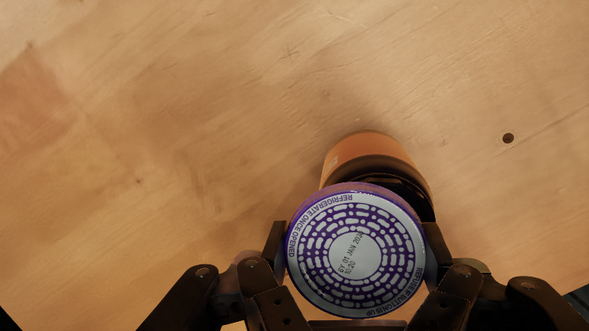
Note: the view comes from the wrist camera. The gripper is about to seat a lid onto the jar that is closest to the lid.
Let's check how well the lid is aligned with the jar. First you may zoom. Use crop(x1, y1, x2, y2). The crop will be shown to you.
crop(250, 91, 490, 331)
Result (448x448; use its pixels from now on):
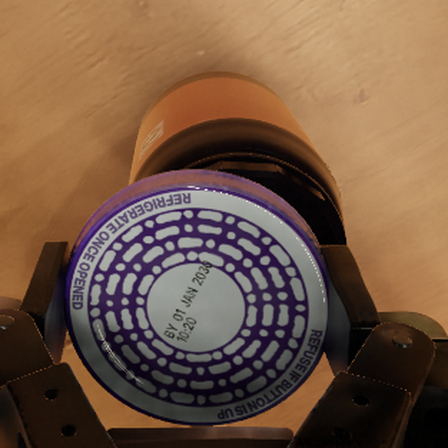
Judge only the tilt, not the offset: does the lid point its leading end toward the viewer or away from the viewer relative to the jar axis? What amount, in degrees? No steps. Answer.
1° away
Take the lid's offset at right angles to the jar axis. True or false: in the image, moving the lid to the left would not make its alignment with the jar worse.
False
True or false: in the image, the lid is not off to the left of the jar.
False
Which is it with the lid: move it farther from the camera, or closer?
Move it farther from the camera, 5 mm.
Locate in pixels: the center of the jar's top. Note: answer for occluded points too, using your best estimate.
x=241, y=265
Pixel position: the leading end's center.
x=194, y=293
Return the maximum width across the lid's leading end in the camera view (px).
264
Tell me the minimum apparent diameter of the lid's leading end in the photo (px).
238
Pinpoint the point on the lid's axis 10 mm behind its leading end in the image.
x=195, y=312
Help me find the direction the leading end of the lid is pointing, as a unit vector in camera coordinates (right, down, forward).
[0.13, -0.25, 0.96]
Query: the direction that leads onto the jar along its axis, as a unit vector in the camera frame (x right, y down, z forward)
[0.12, -0.26, 0.96]
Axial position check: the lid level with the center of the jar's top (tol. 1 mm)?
No
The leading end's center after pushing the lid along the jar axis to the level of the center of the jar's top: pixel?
x=192, y=254
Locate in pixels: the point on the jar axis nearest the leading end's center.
x=249, y=306
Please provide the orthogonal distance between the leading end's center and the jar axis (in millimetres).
14
